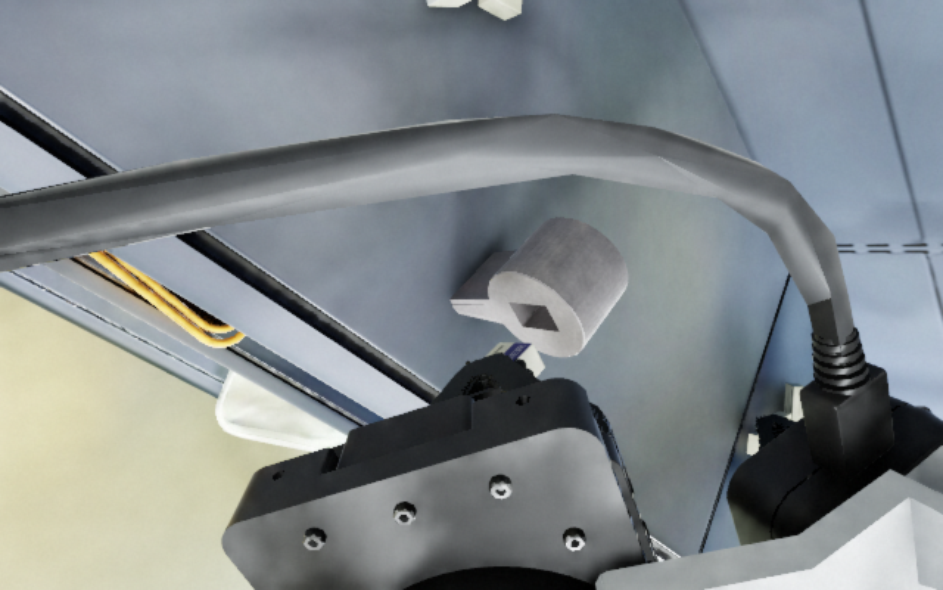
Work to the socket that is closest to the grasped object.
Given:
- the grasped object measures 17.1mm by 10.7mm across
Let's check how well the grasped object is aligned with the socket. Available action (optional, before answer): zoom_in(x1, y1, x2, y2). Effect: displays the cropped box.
zoom_in(470, 270, 630, 430)
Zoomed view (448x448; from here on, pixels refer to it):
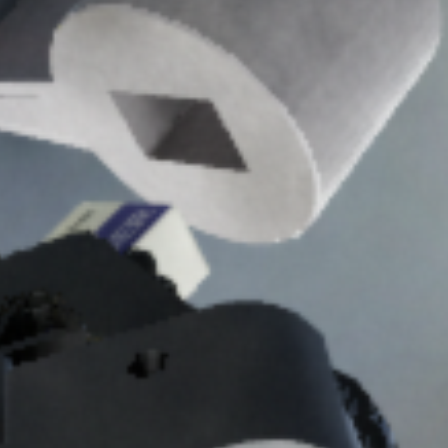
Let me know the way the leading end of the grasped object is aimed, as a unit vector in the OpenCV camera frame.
[0.63, -0.54, 0.55]
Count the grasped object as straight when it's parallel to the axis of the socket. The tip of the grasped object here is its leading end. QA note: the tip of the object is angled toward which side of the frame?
Right
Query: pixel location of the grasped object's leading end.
[145, 235]
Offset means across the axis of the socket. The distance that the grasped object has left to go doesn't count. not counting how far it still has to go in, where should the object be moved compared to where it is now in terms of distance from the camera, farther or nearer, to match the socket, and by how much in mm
farther, 8.1 mm
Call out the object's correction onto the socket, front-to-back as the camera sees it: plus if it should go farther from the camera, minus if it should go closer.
+8.1 mm
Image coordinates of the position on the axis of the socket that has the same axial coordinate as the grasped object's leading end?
[95, 230]
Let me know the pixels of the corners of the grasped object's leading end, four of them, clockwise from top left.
[82, 199], [176, 201], [212, 272], [117, 265]
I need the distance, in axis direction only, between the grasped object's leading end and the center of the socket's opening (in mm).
19.8
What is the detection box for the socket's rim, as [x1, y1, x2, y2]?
[107, 90, 250, 172]
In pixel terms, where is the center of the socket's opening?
[177, 130]
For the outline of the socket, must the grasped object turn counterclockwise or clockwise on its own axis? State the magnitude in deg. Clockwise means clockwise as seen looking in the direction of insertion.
6° clockwise
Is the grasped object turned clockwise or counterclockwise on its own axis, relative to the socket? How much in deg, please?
6° counterclockwise
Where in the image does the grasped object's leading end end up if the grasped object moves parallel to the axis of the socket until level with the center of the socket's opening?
[228, 131]
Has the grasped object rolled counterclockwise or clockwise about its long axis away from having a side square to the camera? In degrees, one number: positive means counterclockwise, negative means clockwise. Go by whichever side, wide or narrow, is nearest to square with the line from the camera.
-31
